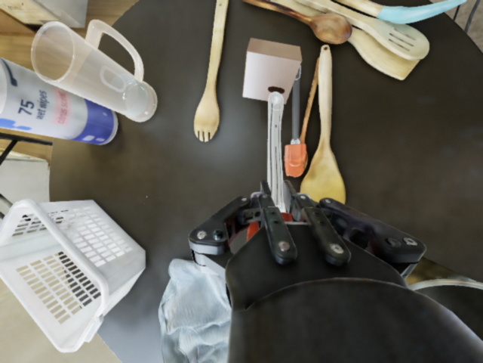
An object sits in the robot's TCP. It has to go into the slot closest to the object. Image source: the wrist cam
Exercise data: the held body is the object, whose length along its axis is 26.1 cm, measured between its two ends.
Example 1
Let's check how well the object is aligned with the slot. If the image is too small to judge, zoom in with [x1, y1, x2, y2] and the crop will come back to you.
[230, 50, 330, 150]
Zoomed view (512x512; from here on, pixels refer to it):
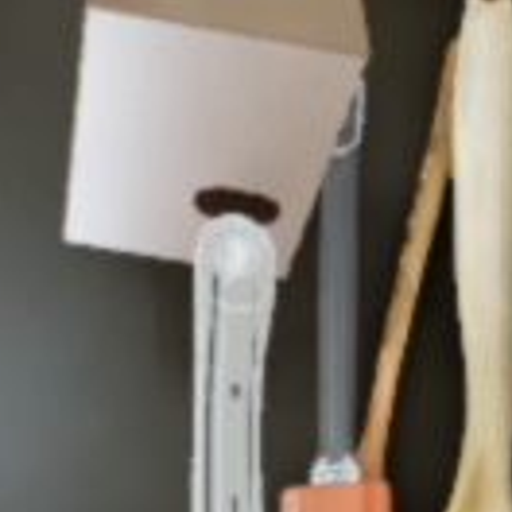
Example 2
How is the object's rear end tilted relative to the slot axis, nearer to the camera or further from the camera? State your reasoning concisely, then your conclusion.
Leading end at (234, 220)
50 mm back along its center line: (232, 361)
If it were straight, that would be at (231, 326)
The difference has a component of 38.0 px further from the camera
At about 3.37 px/mm, that's 38.0 / 3.37 = 11.3 mm
Its rear end leans asin(11.3 / 50) = 13° that way, so its leading end points nearer to the camera
Answer: further
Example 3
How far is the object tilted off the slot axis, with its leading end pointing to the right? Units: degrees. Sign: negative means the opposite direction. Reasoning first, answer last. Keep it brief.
Leading end at (234, 220)
50 mm back along its center line: (232, 361)
If it were straight, that would be at (231, 326)
The difference has a component of 2.6 px to the right
At about 3.89 px/mm, that's 2.6 / 3.89 = 0.7 mm
Its rear end leans asin(0.7 / 50) = 1° that way, so its leading end points to the left
Answer: -1
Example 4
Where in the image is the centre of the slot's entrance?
(237, 206)
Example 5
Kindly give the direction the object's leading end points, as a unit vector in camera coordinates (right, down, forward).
[0.08, -0.95, 0.30]
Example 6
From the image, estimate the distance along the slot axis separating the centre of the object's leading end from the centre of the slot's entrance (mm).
5.8
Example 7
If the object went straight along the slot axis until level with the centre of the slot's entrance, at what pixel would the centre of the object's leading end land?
(235, 209)
